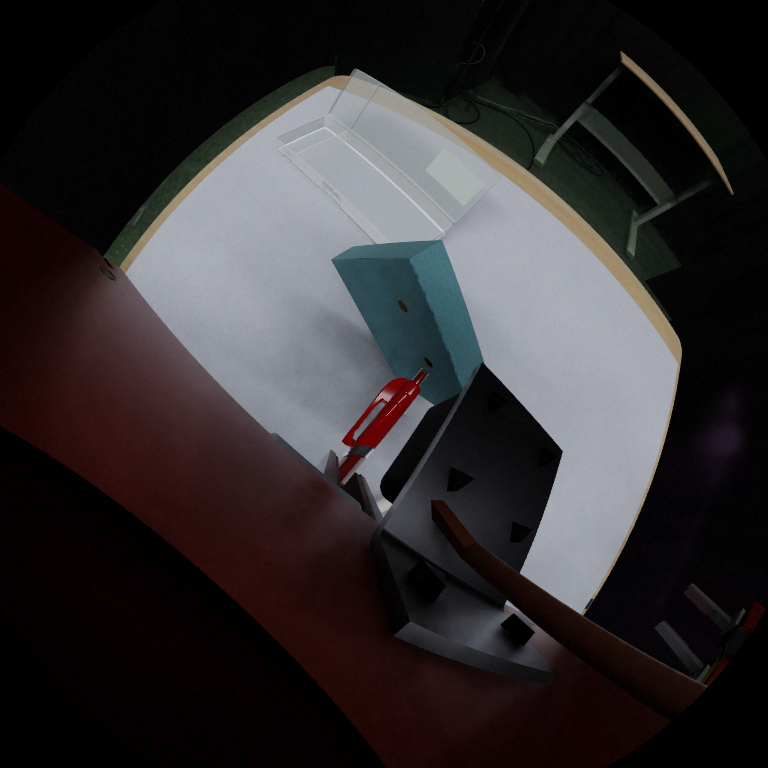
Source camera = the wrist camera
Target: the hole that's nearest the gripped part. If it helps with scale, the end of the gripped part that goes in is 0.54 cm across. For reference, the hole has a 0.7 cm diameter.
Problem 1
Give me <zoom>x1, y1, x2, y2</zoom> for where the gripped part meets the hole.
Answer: <zoom>390, 320, 490, 420</zoom>
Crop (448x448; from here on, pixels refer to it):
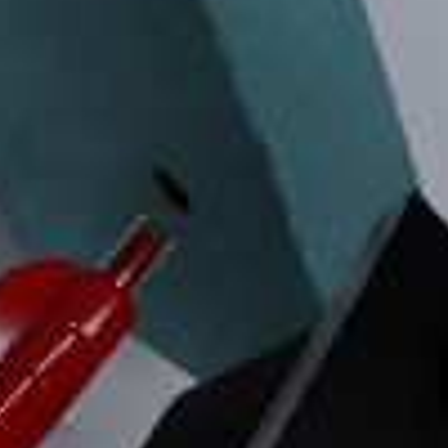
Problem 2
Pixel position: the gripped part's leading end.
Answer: (161, 224)
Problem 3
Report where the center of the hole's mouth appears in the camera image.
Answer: (172, 190)
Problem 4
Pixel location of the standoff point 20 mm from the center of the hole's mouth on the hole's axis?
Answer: (54, 282)
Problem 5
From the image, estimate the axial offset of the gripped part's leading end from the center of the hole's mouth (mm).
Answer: 4.6
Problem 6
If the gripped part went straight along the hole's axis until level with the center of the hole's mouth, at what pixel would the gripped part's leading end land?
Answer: (188, 203)
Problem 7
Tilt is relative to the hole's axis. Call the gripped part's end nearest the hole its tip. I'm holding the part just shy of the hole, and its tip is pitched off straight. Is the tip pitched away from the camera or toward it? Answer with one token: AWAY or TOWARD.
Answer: AWAY
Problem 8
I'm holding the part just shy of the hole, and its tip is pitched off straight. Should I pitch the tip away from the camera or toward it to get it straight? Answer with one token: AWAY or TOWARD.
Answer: TOWARD
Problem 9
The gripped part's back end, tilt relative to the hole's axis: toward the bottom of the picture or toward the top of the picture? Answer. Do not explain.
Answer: down
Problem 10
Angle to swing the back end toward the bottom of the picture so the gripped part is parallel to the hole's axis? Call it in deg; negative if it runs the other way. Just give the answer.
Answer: -12.0
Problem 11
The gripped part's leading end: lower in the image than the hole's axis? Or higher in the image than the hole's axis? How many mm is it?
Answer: 2.6 mm lower
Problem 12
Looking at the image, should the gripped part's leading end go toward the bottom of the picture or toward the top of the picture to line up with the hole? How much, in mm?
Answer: 2.6 mm up
